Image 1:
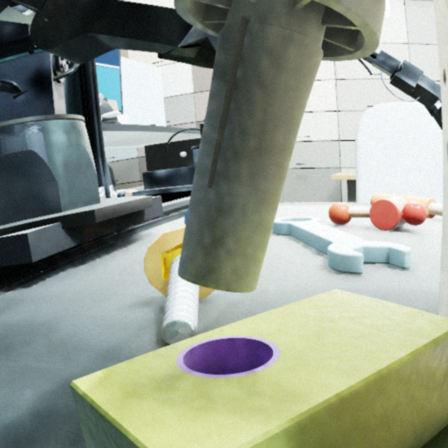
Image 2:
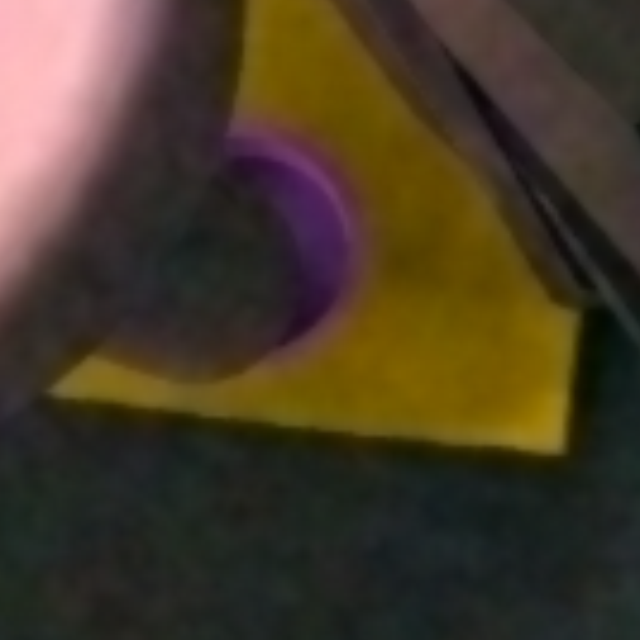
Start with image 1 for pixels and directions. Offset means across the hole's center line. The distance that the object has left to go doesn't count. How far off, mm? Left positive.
0.7 mm

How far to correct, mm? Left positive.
-0.7 mm

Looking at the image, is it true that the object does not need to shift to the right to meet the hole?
No

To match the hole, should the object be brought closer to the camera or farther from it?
Closer

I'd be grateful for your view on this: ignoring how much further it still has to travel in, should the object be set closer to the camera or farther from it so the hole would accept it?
closer

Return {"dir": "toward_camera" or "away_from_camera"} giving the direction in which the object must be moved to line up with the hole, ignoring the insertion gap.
{"dir": "toward_camera"}

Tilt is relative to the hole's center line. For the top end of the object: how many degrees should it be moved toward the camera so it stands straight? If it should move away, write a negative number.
+2.4°

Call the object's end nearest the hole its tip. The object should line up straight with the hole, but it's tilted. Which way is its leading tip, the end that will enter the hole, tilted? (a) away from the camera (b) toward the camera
b

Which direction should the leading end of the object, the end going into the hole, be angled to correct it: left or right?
right
